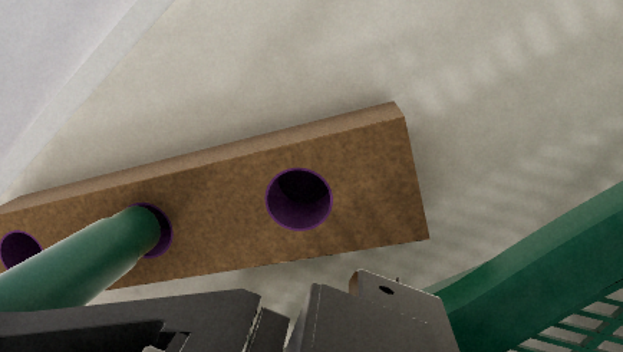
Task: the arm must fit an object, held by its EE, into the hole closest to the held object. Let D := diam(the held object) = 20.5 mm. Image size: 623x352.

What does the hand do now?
Swing the object's back end 5° right, pivoting on its leading end. Shift the object 1.2 mm right and 1.9 mm toward the bottom of the picture. Then slide it straight in.
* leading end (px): [138, 228]
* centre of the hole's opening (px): [144, 230]
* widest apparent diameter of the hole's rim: 55 px
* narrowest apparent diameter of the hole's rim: 48 px
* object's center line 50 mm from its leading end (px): [64, 277]
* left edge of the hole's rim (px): [119, 227]
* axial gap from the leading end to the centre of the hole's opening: 3.3 mm
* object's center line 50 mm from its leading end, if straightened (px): [78, 284]
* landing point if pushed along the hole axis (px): [141, 225]
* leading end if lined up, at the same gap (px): [141, 233]
